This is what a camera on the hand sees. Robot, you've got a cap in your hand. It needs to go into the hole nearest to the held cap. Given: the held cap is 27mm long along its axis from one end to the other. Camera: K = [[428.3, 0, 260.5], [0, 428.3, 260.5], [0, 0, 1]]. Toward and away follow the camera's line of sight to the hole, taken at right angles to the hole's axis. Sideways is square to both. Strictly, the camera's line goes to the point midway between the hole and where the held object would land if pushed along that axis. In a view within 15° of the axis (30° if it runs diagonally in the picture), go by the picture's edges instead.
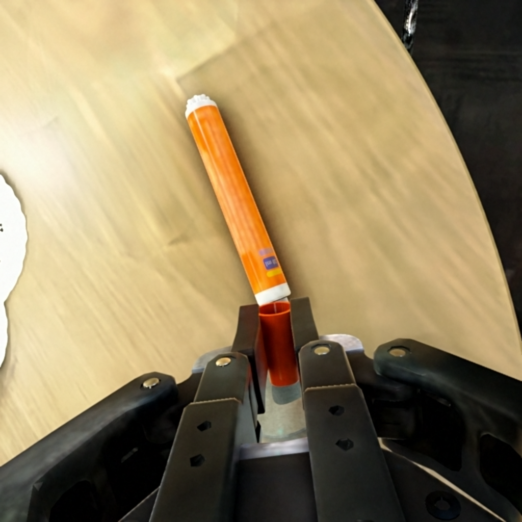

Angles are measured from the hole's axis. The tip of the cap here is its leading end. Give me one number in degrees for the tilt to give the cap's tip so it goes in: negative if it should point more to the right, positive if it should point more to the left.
-25°
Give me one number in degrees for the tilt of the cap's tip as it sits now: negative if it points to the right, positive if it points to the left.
+25°
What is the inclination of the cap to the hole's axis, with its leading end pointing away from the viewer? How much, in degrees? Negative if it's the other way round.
-11
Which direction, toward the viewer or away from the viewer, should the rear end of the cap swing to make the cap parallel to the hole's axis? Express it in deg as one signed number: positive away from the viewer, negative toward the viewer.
-11
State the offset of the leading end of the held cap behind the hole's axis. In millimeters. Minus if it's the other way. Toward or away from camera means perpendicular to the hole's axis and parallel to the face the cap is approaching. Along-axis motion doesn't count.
-2
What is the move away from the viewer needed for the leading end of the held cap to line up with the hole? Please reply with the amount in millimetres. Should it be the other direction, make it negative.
+2
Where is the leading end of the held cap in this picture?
(284, 379)
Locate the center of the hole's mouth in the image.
(290, 385)
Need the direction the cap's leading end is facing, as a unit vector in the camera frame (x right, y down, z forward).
[0.15, 0.97, 0.20]
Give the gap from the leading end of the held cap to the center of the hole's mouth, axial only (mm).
5
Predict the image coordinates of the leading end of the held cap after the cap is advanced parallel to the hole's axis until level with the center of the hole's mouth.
(291, 388)
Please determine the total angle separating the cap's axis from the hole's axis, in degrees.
27
